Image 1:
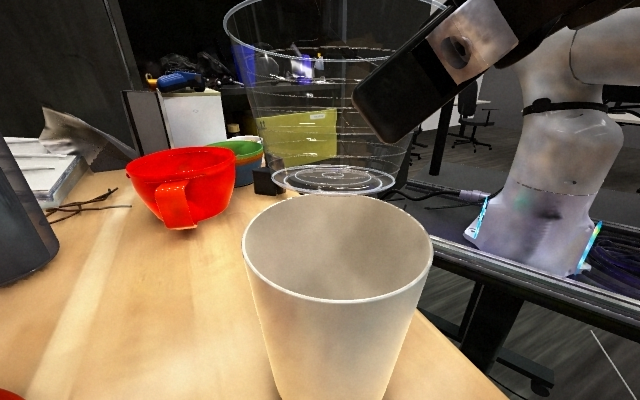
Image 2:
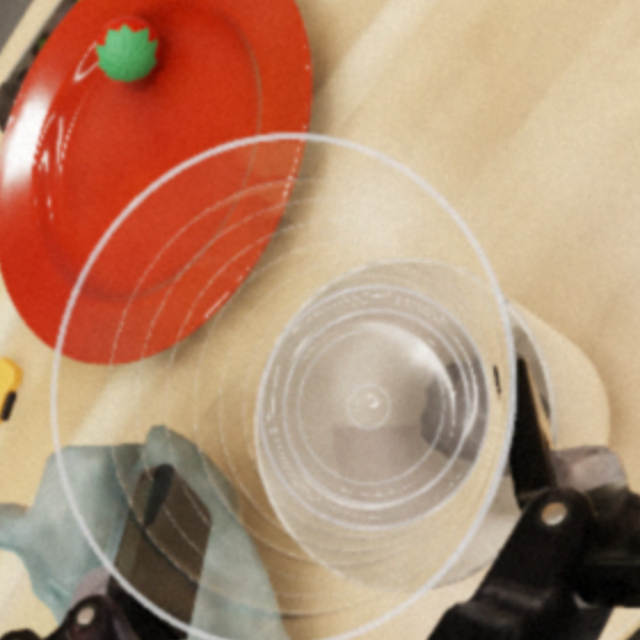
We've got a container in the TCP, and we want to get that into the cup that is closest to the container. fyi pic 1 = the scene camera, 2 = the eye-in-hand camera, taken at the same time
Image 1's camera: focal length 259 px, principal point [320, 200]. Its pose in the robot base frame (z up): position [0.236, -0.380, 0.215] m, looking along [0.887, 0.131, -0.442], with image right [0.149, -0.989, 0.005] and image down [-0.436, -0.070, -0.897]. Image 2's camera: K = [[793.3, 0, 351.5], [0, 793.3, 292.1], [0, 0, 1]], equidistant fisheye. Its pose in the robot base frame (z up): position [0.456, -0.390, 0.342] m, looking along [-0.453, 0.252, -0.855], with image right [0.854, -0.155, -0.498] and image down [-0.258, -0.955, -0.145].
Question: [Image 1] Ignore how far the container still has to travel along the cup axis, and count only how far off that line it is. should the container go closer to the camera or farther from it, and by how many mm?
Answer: closer to the camera, 8.5 mm
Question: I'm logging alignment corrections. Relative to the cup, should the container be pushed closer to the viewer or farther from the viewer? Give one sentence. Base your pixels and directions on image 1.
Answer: It should be pushed closer to the viewer.
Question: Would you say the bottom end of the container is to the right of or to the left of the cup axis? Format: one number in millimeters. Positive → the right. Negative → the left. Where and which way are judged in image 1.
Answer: -2.0
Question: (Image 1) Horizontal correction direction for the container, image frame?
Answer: right
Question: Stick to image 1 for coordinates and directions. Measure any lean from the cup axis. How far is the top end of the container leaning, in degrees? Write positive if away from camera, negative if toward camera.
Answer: +9°
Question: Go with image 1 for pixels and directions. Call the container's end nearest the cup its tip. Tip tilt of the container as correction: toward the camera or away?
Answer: As correction, the tip should be tilted 9° away from the camera.
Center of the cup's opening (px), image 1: [335, 230]
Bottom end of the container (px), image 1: [333, 181]
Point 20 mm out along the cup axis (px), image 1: [336, 197]
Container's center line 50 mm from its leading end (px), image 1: [336, 77]
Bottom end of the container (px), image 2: [373, 408]
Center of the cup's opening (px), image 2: [390, 424]
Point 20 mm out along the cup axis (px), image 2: [356, 424]
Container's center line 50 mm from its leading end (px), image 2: [287, 392]
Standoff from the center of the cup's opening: 24.8 mm
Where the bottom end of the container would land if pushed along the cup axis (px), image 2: [414, 409]
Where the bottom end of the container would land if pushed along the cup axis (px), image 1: [331, 222]
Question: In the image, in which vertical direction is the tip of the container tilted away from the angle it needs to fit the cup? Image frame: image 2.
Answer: Down
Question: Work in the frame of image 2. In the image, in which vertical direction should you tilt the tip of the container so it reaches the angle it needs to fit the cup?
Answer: Up
